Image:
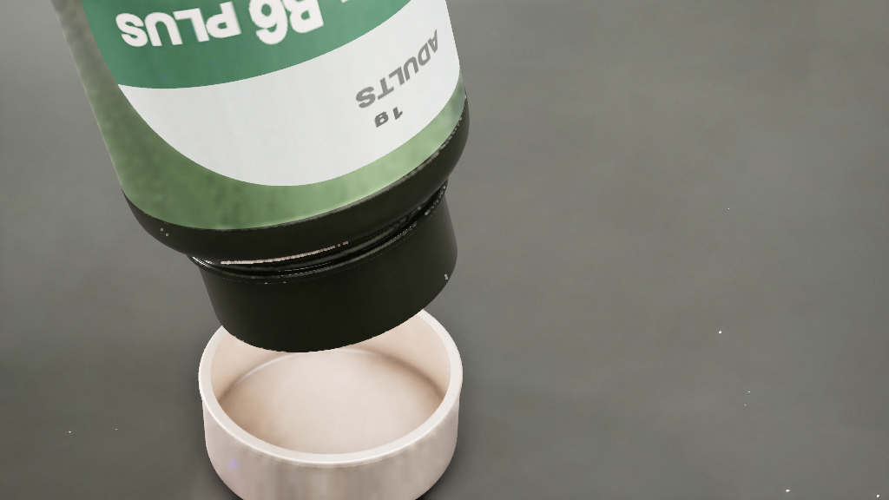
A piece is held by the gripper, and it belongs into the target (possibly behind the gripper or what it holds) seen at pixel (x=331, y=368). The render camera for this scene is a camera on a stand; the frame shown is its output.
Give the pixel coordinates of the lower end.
(335, 273)
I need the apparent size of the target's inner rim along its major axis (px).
241
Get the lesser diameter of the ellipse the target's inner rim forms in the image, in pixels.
162
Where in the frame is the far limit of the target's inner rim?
(330, 290)
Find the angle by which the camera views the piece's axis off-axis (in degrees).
56
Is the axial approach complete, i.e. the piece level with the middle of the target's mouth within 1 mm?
no
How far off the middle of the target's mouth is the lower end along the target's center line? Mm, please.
28 mm
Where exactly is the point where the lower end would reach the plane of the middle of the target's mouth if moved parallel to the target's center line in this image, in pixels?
(336, 380)
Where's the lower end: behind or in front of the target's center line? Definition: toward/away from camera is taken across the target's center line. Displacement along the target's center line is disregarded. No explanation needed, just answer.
in front
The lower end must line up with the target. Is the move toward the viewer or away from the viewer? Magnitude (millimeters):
4 mm away
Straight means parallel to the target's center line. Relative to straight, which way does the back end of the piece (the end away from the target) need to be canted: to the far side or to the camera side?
Camera side
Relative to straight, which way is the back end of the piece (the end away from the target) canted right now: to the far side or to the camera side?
Far side
